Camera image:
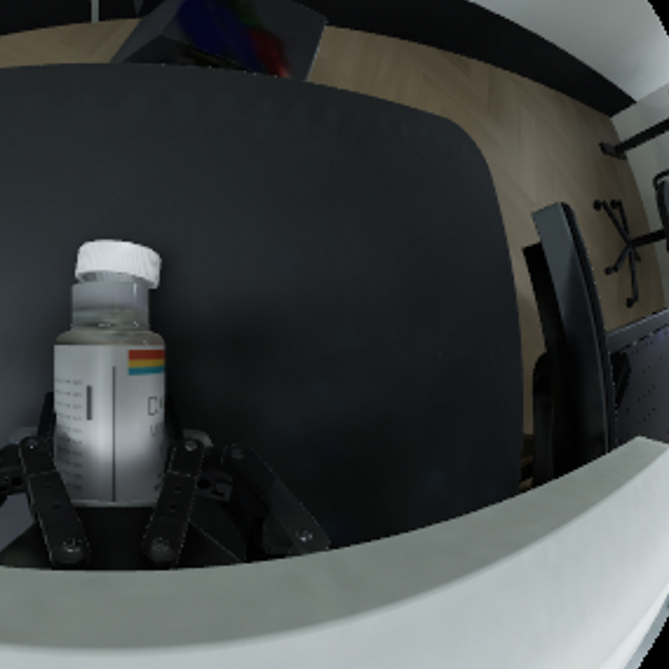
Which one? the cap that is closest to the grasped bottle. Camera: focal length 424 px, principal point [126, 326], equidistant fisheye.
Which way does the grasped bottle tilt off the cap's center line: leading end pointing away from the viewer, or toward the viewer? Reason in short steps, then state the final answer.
If it were straight, the grasped bottle would be seen about 78° from end-on
It's seen about 83° from end-on
Its back end leans 83 - 78 = 5° away from the viewer, so its leading end points toward the viewer
=> toward

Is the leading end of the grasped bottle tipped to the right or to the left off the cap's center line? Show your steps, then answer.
Leading end at [110, 286]
50 mm back along its center line: [109, 395]
If it were straight, that would be at [96, 395]
The difference has a component of 13.5 px to the right
At about 2.21 px/mm, that's 13.5 / 2.21 = 6.1 mm
Its back end leans asin(6.1 / 50) = 7° that way, so its leading end points to the left
=> left
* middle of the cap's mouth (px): [116, 282]
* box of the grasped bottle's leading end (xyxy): [72, 281, 148, 291]
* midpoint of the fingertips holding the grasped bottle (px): [109, 406]
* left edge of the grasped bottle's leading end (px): [72, 286]
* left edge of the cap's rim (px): [80, 277]
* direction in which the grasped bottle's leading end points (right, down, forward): [0.01, -1.00, 0.04]
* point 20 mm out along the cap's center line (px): [111, 323]
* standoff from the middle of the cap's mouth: 4.1 mm
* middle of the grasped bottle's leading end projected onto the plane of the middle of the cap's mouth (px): [111, 277]
